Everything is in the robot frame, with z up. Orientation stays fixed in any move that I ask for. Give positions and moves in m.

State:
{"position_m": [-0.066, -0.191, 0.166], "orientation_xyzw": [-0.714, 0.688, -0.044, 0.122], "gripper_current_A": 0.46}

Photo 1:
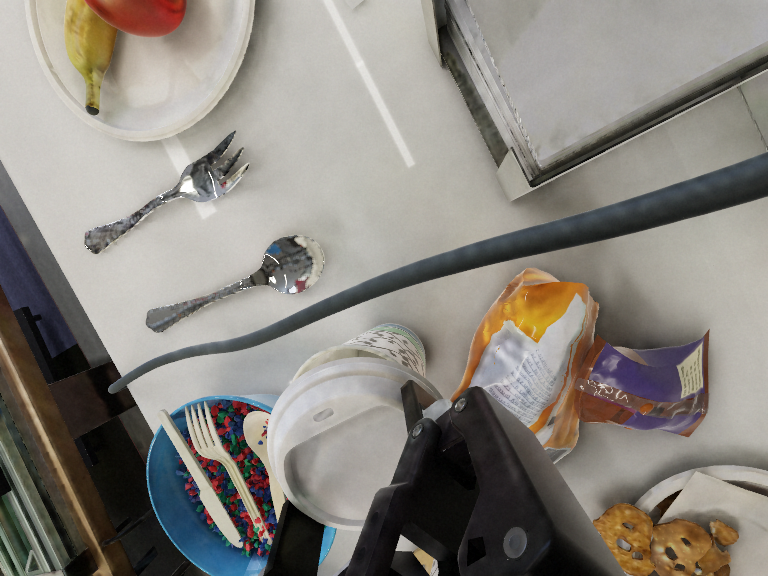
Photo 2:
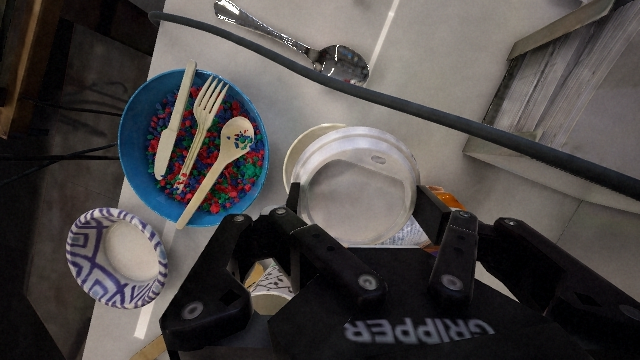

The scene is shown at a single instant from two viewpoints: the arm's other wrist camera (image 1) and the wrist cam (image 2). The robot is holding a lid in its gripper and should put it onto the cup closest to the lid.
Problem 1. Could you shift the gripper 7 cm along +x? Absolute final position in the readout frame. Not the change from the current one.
[0.004, -0.191, 0.166]
